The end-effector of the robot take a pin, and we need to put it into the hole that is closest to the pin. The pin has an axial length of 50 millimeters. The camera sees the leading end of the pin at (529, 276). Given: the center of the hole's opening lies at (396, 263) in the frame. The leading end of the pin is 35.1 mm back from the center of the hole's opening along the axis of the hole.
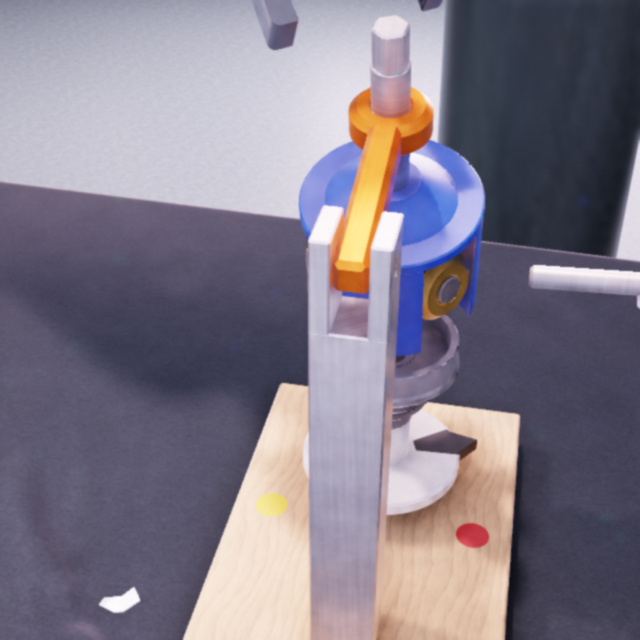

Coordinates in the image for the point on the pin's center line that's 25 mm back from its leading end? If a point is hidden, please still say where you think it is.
(628, 283)
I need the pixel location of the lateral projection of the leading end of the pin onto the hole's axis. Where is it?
(529, 278)
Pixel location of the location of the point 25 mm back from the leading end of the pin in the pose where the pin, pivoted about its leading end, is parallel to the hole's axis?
(627, 287)
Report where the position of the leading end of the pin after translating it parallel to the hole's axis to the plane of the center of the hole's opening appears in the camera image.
(397, 260)
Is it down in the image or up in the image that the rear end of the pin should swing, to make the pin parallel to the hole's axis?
down
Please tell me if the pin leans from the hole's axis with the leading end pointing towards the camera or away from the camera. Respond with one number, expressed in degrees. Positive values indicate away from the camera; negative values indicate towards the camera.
+2
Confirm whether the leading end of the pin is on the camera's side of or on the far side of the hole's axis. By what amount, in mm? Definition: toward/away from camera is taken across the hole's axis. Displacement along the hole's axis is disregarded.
Can't tell exactly from this view: somewhere between 6 mm to the camera's side and 6 mm to the far side. I'd look again from closer, or from another side.
